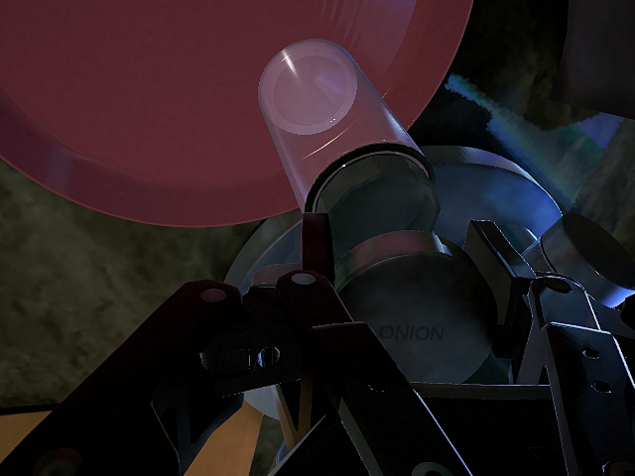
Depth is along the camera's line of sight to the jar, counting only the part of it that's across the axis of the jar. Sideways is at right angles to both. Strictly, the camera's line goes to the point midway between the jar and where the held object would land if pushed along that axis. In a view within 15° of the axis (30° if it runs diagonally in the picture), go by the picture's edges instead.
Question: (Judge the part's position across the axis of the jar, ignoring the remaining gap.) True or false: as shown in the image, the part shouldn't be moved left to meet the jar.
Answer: True
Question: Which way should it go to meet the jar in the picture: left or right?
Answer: Right
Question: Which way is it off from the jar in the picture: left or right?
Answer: Left
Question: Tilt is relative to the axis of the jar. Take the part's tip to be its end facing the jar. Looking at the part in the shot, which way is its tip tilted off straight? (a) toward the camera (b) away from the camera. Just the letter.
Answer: b
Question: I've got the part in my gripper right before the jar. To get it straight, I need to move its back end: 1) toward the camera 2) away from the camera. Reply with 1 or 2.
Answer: 2
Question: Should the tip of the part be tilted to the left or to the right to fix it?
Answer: The tip should be tilted to the left.
